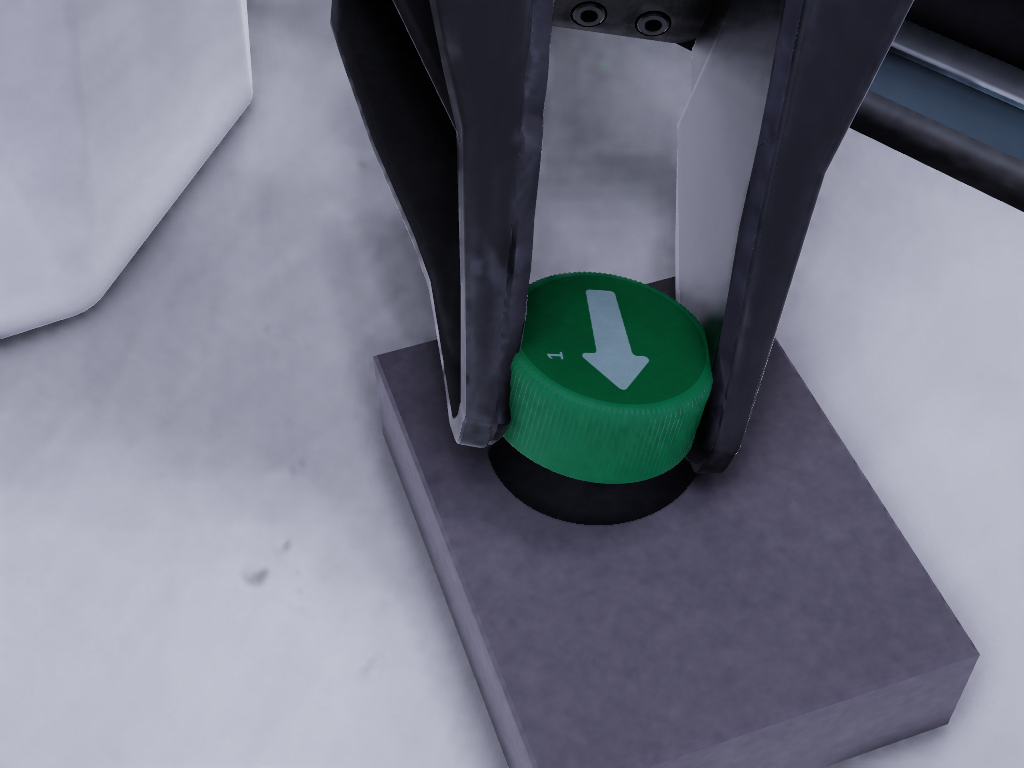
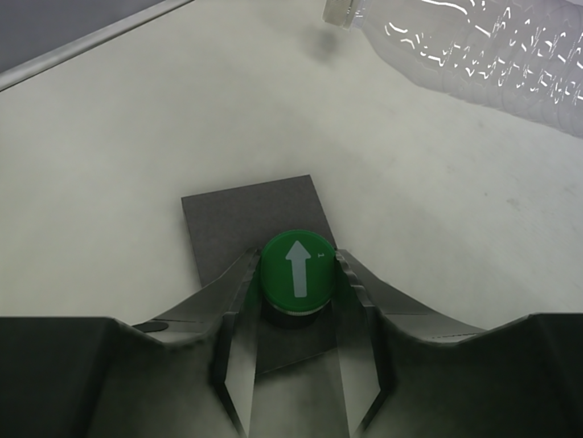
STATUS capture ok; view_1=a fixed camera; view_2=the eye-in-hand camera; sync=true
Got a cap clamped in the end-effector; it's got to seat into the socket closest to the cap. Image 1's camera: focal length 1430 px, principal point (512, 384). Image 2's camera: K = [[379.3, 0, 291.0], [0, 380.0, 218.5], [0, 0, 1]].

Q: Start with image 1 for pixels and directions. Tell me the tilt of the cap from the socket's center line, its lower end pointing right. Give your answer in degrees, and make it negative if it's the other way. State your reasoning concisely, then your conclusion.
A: Lower end at (590, 405)
10 mm back along its center line: (606, 351)
If it were straight, that would be at (593, 357)
The difference has a component of 13.0 px right
At about 7.54 px/mm, that's 13.0 / 7.54 = 1.7 mm
Its back end leans asin(1.7 / 10) = 10° that way, so its lower end points left
=> -10
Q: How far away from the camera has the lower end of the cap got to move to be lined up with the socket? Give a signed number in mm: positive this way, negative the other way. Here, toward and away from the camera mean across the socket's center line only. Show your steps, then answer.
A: Image 1: lower end at (590, 405), socket at (594, 435)
Image 2: lower end at (298, 275), socket at (290, 289)
Let g be the gap along the axis, d the offset away from image 1's camera, and s the offset to the right in image 1
s ≈ -0.7 mm
In image 1 it looks 4.1 mm out along the axis: 0.63 g + 0.78 d = 4.1
In image 2 it looks 5.9 mm out along the axis: 0.32 g - 0.82 d - 0.47 s = 5.9
Solving: g = 10.1 mm, d = -2.9 mm
=> 2.9
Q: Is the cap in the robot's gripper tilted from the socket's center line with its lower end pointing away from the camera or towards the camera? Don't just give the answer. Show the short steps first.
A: Lower end at (590, 405)
10 mm back along its center line: (606, 351)
If it were straight, that would be at (593, 357)
The difference has a component of 7.5 px away from the camera
At about 5.59 px/mm, that's 7.5 / 5.59 = 1.3 mm
Its back end leans asin(1.3 / 10) = 7° that way, so its lower end points towards the camera
=> towards
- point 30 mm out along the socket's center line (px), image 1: (602, 289)
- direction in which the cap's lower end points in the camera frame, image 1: [-0.17, 0.73, 0.66]
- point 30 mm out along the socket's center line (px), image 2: (307, 265)
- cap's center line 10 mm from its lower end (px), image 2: (298, 270)
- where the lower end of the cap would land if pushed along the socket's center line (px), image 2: (292, 282)
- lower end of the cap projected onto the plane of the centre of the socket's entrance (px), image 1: (588, 450)
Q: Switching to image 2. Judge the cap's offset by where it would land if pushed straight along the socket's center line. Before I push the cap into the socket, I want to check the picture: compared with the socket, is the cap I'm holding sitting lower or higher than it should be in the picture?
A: higher
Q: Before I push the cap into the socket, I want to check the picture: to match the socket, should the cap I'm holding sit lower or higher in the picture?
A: lower
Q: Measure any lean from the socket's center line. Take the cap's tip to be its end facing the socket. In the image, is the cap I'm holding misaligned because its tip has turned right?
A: Yes
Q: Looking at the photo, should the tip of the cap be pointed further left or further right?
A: It should be pointed further left.
